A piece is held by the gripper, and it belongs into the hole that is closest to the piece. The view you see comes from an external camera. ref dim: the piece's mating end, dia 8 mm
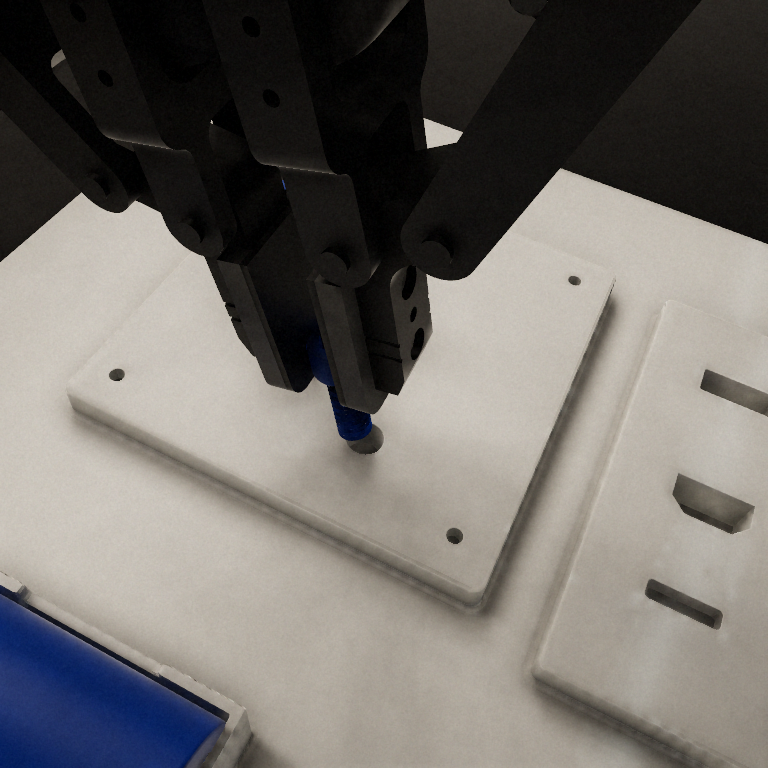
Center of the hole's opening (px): (365, 437)
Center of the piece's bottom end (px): (355, 428)
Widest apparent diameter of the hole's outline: 37 px
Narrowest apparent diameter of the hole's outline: 31 px
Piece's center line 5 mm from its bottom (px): (352, 414)
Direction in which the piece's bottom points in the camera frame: [0.12, 0.70, 0.70]
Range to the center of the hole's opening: 18.4 cm
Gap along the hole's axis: 4.9 mm
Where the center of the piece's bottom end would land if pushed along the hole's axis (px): (354, 439)
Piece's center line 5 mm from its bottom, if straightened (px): (356, 416)
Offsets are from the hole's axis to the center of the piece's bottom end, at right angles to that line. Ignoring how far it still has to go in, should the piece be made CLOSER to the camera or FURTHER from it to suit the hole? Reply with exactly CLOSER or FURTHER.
FURTHER
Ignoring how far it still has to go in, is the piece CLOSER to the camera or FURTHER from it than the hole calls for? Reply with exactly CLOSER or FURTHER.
CLOSER
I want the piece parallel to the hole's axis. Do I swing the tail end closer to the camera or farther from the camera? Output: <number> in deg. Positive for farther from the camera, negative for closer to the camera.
-8
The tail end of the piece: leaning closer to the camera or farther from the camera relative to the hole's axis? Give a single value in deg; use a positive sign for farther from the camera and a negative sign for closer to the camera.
8
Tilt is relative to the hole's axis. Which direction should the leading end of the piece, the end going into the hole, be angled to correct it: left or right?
left
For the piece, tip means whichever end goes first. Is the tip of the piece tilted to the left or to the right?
The tip is tilted to the right.
